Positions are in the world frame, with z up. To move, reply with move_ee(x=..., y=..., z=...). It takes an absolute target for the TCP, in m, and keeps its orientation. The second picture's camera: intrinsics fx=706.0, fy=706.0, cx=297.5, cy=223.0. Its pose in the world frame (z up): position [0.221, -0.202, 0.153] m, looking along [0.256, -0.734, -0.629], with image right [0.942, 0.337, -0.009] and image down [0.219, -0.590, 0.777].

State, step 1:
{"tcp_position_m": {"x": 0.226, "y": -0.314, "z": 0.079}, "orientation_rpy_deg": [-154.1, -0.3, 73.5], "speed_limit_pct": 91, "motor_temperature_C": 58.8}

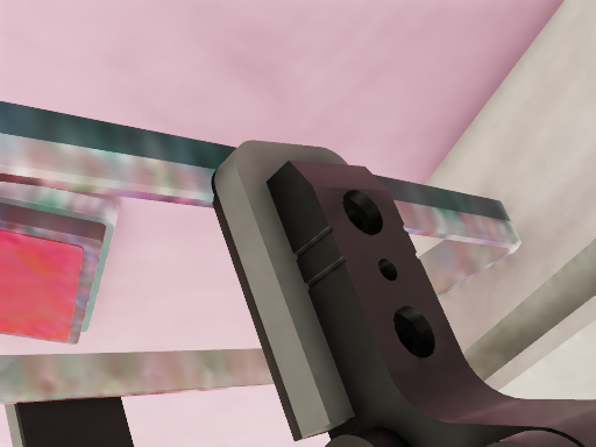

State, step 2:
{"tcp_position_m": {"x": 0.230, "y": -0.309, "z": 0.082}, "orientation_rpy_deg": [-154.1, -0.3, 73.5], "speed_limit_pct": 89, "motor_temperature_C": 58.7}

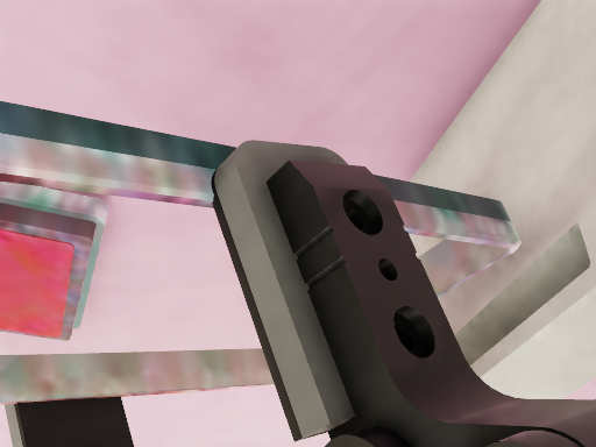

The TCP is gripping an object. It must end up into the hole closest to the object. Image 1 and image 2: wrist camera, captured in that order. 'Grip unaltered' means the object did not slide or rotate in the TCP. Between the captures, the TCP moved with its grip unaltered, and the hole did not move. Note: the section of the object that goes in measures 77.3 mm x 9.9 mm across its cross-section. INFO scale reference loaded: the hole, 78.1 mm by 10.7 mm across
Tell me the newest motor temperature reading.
58.7 C

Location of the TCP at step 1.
{"x": 0.226, "y": -0.314, "z": 0.079}
